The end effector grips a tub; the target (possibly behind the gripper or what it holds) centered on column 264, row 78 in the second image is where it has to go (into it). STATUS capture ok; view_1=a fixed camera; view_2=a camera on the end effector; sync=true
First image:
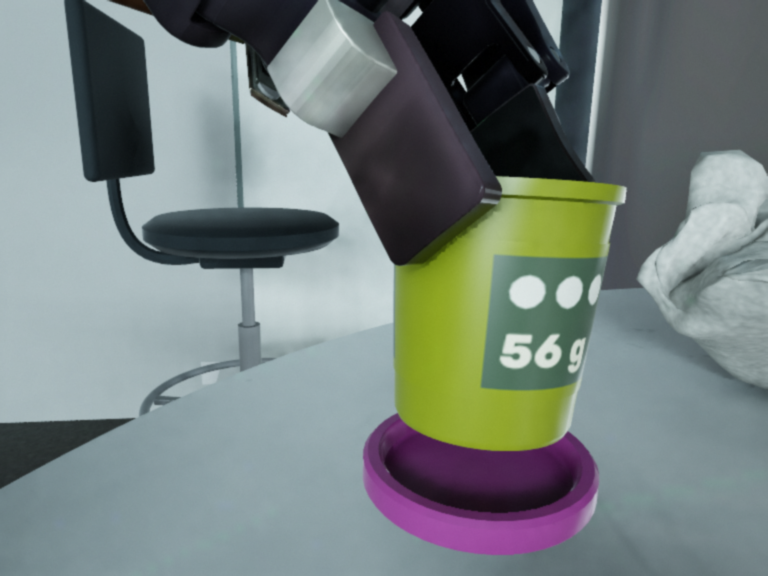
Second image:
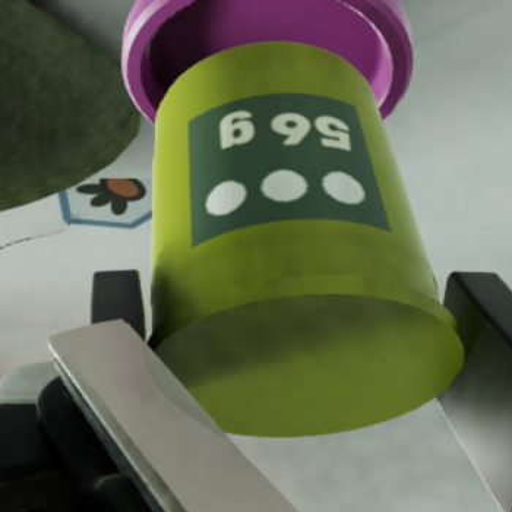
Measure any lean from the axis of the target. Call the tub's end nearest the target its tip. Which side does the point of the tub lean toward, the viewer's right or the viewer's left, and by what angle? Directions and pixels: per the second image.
The viewer's left, 6°
